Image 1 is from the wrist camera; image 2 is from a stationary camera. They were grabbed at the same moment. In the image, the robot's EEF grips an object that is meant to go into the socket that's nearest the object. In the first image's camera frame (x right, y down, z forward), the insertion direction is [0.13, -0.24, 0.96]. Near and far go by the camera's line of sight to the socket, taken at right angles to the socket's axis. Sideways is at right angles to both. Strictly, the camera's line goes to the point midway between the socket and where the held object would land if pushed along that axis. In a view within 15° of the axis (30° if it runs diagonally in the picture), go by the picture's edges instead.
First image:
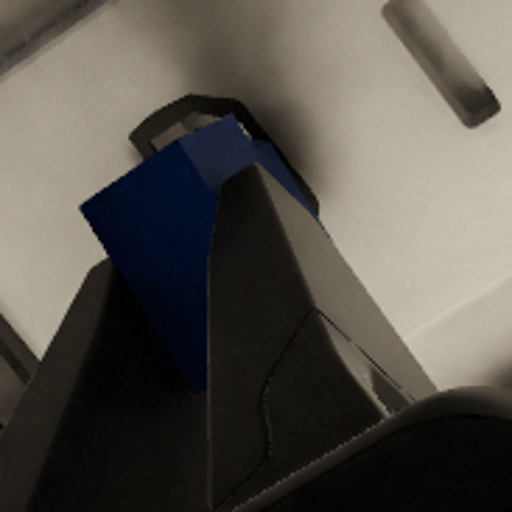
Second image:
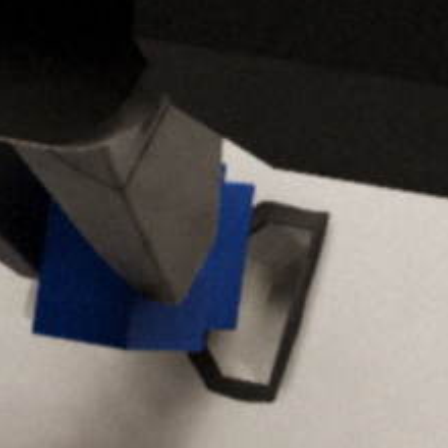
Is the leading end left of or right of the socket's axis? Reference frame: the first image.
right
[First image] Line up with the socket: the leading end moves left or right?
left
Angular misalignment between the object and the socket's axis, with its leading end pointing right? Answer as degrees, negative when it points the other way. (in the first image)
13
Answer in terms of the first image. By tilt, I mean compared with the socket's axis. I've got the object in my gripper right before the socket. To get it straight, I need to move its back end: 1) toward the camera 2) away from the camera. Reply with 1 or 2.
2
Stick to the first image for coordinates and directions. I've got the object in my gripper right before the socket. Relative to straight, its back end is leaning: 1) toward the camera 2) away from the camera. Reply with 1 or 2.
1
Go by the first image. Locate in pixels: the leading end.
[271, 212]
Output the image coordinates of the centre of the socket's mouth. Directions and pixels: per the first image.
[233, 184]
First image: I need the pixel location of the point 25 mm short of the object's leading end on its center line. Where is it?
[188, 265]
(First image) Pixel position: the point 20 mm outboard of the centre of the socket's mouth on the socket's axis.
[199, 265]
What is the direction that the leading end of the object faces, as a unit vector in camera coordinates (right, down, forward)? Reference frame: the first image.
[0.29, -0.02, 0.96]
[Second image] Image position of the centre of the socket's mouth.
[253, 299]
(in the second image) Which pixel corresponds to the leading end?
[214, 252]
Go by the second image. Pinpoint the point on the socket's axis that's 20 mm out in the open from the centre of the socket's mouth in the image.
[167, 247]
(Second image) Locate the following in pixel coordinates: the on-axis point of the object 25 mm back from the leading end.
[94, 246]
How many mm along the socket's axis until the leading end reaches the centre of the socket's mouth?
5 mm
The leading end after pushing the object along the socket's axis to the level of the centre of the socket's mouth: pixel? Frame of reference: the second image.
[235, 264]
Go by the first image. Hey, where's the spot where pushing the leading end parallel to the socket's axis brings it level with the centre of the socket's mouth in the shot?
[278, 193]
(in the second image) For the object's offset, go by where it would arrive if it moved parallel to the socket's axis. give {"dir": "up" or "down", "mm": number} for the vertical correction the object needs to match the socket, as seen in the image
{"dir": "down", "mm": 2}
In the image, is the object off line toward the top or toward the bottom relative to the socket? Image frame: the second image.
Toward the top
